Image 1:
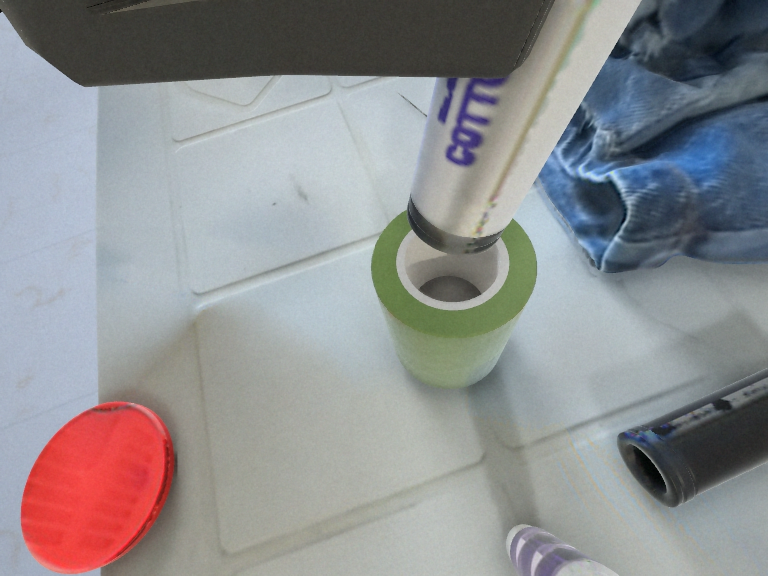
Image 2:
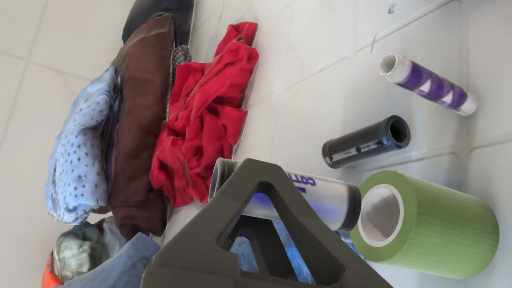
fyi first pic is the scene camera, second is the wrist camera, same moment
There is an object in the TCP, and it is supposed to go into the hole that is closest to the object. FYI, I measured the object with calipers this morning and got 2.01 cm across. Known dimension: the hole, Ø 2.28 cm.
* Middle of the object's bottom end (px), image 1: (454,218)
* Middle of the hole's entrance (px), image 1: (451,259)
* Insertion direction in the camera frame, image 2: [0.86, 0.26, 0.44]
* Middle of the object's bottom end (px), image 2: (350,207)
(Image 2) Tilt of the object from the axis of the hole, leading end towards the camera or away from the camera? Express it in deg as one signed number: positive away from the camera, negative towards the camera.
-14.3
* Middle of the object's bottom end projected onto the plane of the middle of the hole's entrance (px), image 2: (379,215)
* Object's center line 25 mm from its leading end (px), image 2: (292,197)
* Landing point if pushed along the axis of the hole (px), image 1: (451,258)
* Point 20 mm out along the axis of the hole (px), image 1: (455,205)
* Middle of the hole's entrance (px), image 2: (379,214)
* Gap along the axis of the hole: 0.016 m
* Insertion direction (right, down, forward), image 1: [0.13, 0.46, 0.88]
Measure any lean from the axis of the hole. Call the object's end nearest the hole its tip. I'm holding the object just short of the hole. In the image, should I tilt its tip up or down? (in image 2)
Down
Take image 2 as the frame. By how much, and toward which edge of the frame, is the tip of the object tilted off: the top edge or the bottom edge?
3.9° toward the top edge
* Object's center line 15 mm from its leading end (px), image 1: (478,157)
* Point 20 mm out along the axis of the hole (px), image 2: (342,205)
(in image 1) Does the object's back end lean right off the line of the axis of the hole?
Yes
